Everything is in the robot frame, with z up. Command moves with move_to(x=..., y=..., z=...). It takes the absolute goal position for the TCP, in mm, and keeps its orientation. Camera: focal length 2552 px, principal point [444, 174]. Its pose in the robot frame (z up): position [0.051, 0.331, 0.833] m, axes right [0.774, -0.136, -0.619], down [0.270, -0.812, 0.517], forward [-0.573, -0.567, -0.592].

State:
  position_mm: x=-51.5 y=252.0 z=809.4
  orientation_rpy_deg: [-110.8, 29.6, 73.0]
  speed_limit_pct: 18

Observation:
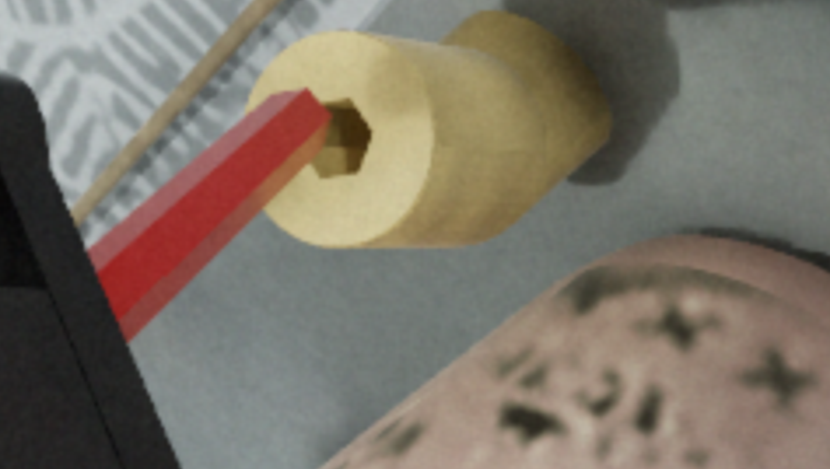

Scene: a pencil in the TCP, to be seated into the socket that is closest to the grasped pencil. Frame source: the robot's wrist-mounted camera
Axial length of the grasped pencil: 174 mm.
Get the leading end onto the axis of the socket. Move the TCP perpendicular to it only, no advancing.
move_to(x=-52.1, y=250.7, z=810.5)
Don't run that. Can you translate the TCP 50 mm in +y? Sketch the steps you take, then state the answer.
Now at x=-51.5 y=252.0 z=809.4
Move by x=0.0 y=50.0 z=0.0
x: -51.5 + 0.0 = -51.5
y: 252.0 + 50.0 = 302.0
z: 809.4 + 0.0 = 809.4
Answer: move_to(x=-51.5, y=302.0, z=809.4)
